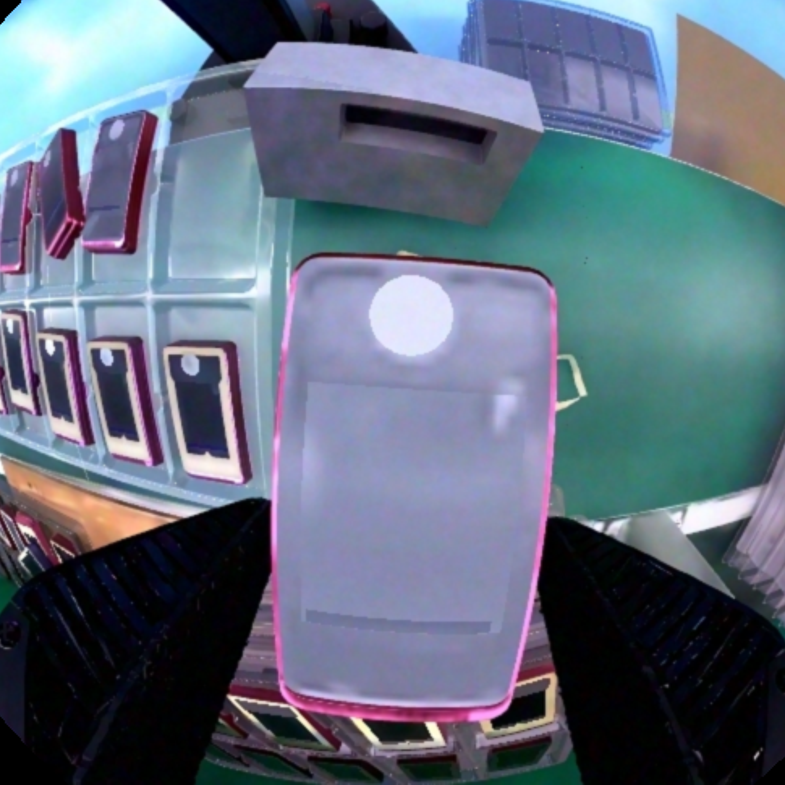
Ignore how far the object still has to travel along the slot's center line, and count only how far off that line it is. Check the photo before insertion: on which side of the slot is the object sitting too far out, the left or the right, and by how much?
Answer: The right, 5.5 mm
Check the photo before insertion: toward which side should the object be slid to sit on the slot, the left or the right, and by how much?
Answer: The left, 5.5 mm
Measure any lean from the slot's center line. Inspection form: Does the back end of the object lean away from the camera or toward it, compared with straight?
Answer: The back end leans 10° away from the camera.
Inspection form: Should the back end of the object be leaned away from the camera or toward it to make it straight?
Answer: The back end should be leaned 10° toward the camera.
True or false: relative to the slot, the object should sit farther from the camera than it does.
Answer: True
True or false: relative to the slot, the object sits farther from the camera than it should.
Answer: False
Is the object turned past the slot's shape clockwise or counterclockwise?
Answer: counterclockwise
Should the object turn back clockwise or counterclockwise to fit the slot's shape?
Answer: clockwise
